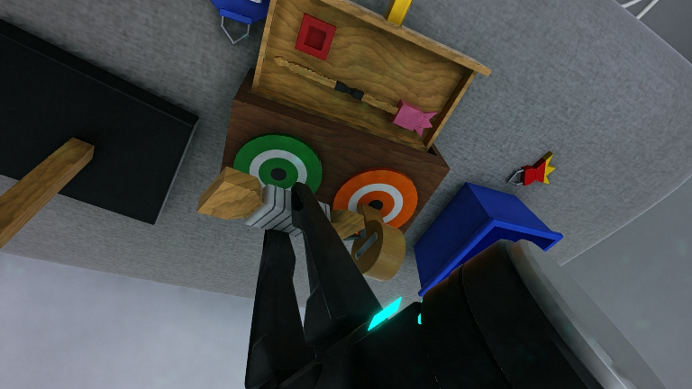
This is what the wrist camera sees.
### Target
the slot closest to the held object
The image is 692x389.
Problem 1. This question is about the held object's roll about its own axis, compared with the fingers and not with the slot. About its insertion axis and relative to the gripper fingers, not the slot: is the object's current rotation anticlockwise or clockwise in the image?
clockwise
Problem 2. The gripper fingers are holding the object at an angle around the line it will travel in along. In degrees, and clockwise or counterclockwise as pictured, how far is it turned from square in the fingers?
16 degrees, clockwise
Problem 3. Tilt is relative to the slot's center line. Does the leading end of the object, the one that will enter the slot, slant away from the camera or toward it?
away
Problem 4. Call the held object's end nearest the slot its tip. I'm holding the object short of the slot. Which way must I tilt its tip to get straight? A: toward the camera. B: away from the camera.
A
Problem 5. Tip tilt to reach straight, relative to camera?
13° toward the camera.
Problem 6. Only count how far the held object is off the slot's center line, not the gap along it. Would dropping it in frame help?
Yes
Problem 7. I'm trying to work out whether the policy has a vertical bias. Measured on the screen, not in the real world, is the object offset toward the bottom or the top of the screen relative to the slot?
Top
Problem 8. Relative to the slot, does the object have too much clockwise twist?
Yes.
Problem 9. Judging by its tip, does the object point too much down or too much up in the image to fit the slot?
up
